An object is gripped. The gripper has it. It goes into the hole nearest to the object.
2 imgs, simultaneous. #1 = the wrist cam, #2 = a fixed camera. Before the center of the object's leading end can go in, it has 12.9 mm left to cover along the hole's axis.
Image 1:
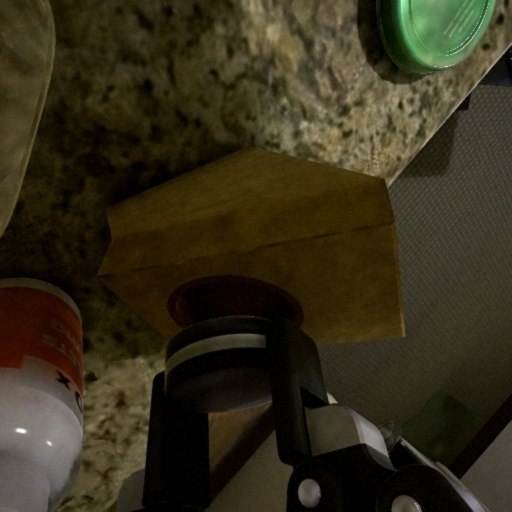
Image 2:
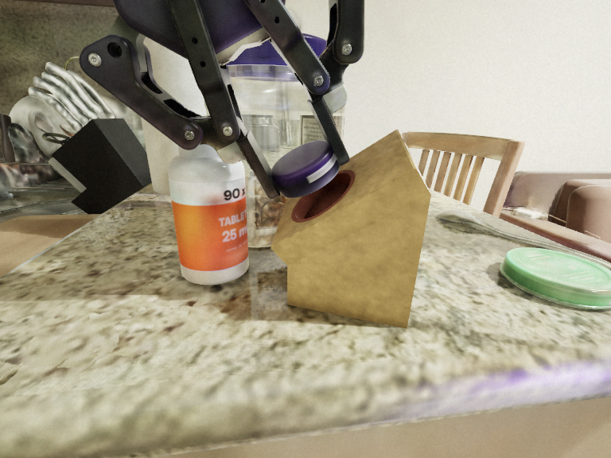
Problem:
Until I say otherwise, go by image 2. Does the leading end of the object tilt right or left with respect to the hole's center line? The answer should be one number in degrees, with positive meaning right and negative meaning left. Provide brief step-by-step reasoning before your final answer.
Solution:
Leading end at (309, 178)
10 mm back along its center line: (302, 164)
If it were straight, that would be at (299, 165)
The difference has a component of 2.7 px right
At about 1.69 px/mm, that's 2.7 / 1.69 = 1.6 mm
Its rear end leans asin(1.6 / 10) = 9° that way, so its leading end points left
So: -9

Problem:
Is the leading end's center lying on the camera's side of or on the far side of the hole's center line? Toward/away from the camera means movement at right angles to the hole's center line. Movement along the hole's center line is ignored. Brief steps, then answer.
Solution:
Image 2: leading end at (309, 178), hole at (321, 195)
Image 1: leading end at (228, 346), hole at (235, 315)
Let g be the gap along the axis, d the offset away from image 2's camera, and s the offset to the right in image 2
s ≈ 0.5 mm
In image 2 it looks 12.9 mm out along the axis: 0.93 g + 0.36 d = 12.9
In image 1 it looks -1.2 mm across the axis (right is positive): -0.71 d + 0.7 s = -1.2
Solving: g = 13.0 mm, d = 2.2 mm
So: far side

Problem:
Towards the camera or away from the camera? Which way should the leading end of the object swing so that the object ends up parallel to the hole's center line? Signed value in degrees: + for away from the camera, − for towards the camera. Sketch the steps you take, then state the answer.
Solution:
If it were straight, the object would be seen about 73° from end-on
It's seen about 66° from end-on
Its rear end leans 73 - 66 = 7° towards the camera, so its leading end points away from the camera
So: -7
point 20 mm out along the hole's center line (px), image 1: (229, 370)
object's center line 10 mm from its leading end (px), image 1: (231, 376)
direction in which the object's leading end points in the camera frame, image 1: [-0.14, -0.76, 0.63]
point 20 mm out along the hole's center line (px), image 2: (302, 170)
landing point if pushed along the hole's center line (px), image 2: (321, 193)
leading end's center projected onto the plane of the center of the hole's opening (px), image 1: (232, 312)
